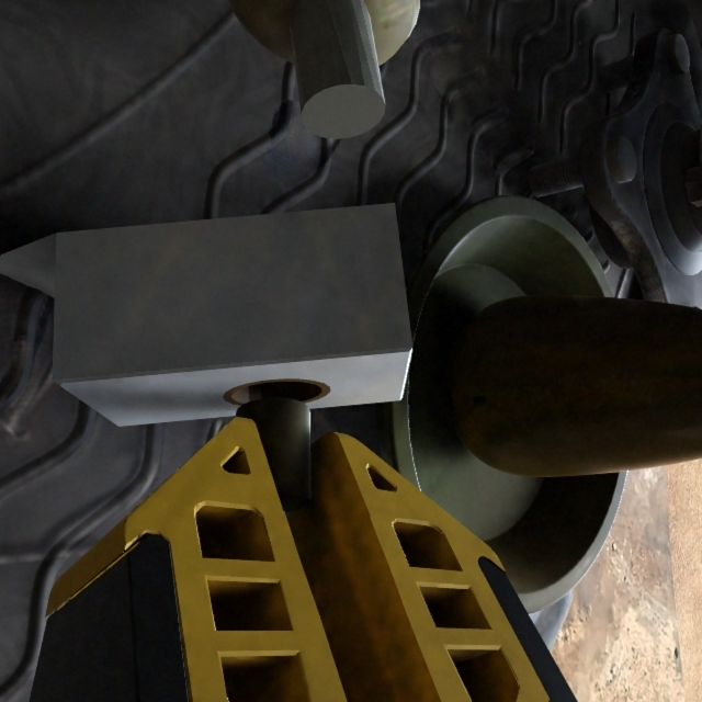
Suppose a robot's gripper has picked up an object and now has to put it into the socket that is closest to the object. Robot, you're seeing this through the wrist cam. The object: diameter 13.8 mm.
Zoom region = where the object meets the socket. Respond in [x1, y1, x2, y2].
[170, 350, 340, 520]
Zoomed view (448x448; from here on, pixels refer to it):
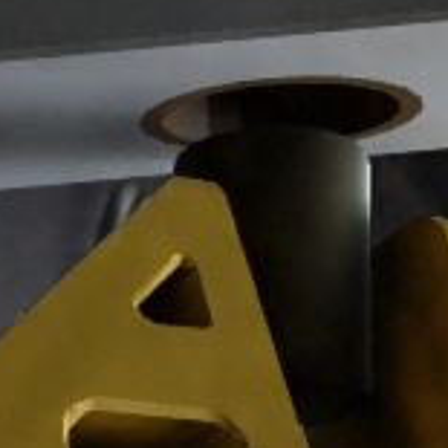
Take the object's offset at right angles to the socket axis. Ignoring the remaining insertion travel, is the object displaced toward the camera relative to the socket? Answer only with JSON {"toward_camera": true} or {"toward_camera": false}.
{"toward_camera": false}
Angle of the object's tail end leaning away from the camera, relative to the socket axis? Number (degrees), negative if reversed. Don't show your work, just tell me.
-8
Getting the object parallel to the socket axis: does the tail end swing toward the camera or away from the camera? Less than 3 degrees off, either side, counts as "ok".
away
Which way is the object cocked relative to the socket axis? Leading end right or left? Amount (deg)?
2 degrees right
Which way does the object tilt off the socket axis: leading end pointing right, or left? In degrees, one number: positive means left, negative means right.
-2
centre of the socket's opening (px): [282, 116]
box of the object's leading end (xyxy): [173, 122, 368, 195]
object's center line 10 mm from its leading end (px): [275, 295]
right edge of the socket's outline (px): [401, 108]
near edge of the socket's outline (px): [280, 83]
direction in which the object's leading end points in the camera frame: [-0.07, -0.90, 0.44]
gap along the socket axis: 1.8 mm
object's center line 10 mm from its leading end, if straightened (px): [280, 300]
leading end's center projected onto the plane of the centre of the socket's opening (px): [269, 135]
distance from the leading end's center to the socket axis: 5.2 mm
